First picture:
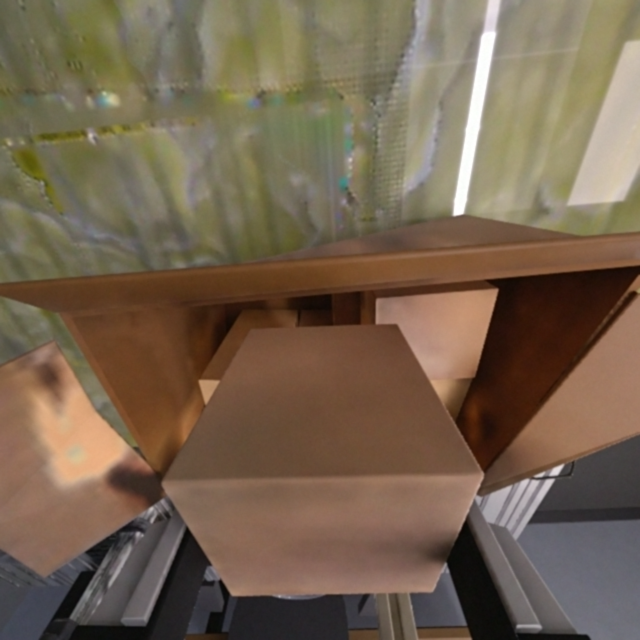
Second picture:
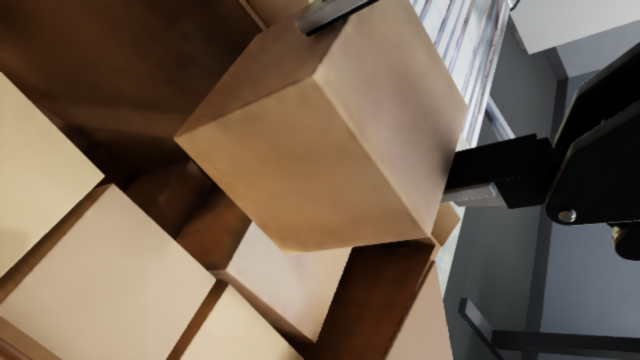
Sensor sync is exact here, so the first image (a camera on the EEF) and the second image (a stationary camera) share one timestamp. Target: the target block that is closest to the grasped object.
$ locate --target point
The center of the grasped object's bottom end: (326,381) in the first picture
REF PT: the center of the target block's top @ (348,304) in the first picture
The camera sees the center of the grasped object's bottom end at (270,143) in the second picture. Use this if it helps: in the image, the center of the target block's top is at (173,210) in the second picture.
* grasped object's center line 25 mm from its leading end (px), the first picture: (328,430)
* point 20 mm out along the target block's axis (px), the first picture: (351,316)
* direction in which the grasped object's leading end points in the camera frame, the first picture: [0.00, -0.47, 0.88]
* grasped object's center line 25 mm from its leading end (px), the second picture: (322,127)
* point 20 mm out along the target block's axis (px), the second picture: (196,205)
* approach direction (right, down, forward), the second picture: [-0.73, 0.15, 0.66]
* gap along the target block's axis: 86.6 mm
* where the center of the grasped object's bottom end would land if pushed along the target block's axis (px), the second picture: (150,180)
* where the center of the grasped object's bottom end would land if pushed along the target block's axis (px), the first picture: (323,301)
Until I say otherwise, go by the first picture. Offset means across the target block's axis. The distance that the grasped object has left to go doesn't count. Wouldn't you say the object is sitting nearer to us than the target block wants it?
Yes
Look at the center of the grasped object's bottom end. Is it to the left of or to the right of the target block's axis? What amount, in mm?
left, 18.0 mm
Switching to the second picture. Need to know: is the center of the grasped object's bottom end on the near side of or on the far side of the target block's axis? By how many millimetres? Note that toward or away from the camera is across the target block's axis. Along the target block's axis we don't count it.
near side, 7.7 mm
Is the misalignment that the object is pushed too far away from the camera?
No
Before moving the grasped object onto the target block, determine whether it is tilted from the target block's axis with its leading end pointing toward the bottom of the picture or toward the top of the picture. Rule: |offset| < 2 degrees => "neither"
neither
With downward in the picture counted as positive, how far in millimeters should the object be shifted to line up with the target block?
+17.1 mm
